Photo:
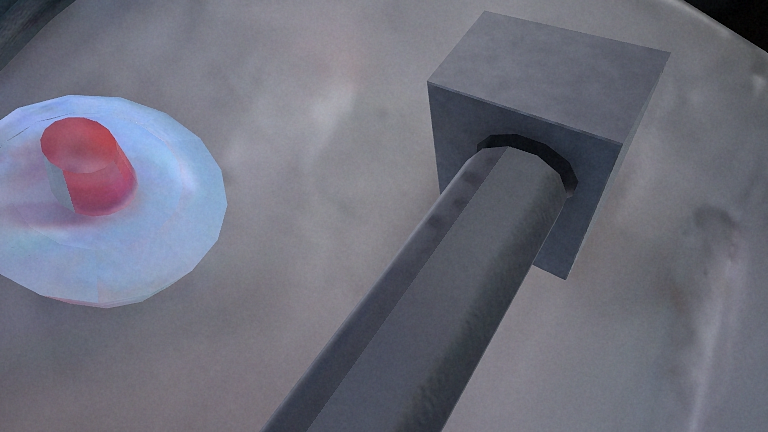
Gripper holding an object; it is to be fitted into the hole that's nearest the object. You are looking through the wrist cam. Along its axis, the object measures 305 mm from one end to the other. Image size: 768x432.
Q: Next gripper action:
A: Swing the object's back end 11.5° away from the camera, pivoting on its leading end. Shift the object 3.7 mm away from the camera. Then push it straight in.
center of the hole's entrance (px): (523, 169)
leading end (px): (512, 185)
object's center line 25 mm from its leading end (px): (483, 231)
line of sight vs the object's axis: 45.1°
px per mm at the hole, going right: 2.7
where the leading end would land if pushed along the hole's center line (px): (526, 164)
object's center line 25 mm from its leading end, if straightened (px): (479, 238)
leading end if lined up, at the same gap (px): (510, 190)
